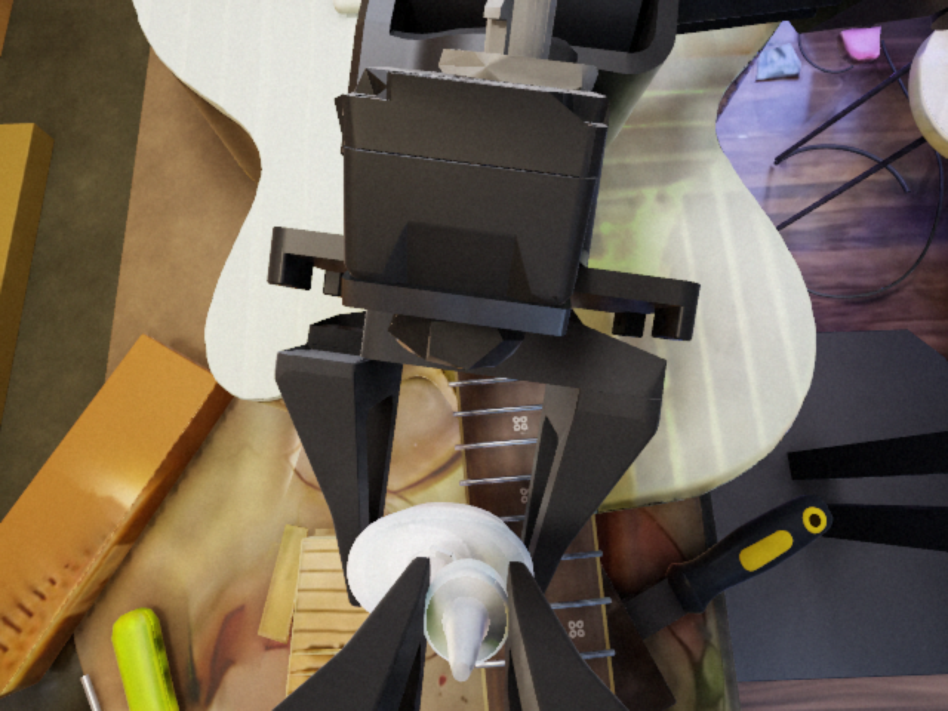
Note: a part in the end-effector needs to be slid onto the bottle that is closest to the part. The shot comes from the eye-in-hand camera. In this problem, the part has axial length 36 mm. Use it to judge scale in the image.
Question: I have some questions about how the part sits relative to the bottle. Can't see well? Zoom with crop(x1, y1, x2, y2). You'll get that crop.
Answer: crop(370, 511, 570, 711)
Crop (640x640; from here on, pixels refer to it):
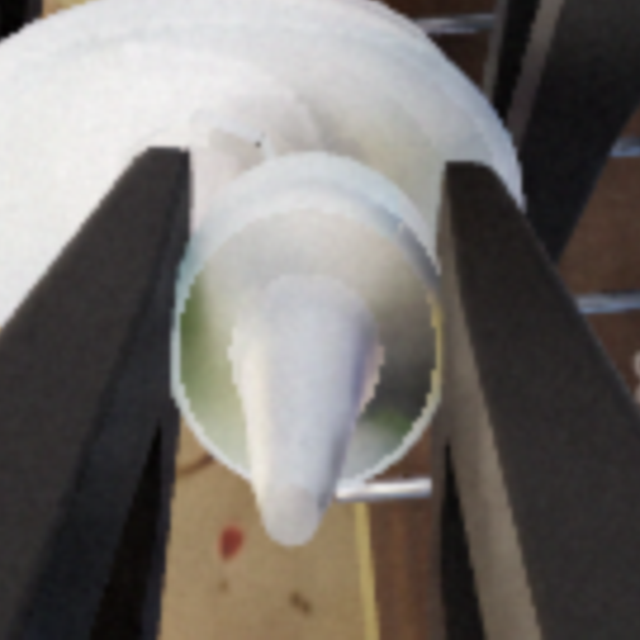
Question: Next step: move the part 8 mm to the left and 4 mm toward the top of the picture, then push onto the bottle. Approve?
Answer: Not yet. Swing the part's rear end 3.8 degrees toward the top of the picture, pivoting on its leading end. Then make that move, and guide it straight on.
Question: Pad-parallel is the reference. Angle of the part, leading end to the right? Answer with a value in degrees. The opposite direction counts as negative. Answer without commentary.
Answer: 0.2
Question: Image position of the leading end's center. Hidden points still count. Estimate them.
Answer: [311, 291]
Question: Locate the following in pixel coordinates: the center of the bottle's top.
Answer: [195, 219]
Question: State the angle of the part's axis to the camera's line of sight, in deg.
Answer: 14.1 degrees
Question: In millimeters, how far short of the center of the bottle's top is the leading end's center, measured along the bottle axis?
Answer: Unclear when looking along the axis: about 2 to 15 mm. A side view would help.
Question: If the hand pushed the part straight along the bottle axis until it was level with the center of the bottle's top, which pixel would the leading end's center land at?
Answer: [312, 279]
